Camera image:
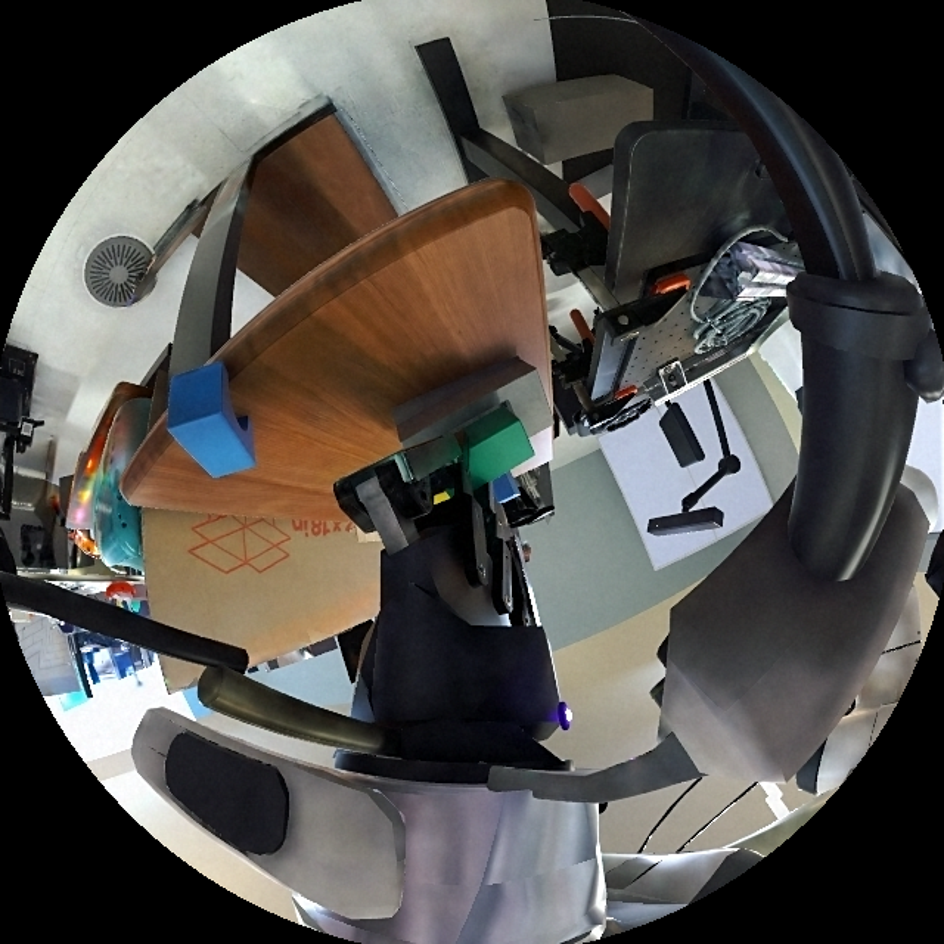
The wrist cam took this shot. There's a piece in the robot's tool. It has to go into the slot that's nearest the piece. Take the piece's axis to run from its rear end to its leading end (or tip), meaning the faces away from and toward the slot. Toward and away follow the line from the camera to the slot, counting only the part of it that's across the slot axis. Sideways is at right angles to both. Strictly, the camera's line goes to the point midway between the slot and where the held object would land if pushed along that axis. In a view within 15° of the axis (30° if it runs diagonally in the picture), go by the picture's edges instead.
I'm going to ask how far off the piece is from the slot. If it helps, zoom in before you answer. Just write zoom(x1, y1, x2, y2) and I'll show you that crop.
zoom(380, 370, 550, 540)
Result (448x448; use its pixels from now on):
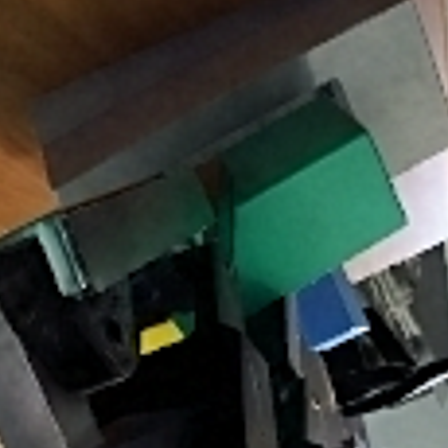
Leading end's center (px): [246, 194]
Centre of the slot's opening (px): [254, 178]
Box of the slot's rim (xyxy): [123, 76, 374, 277]
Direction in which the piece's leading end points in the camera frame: [-0.26, -0.47, 0.85]
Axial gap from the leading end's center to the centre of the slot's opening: 3.5 mm
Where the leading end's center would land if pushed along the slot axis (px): [242, 187]
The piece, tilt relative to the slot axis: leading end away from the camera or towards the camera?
Away
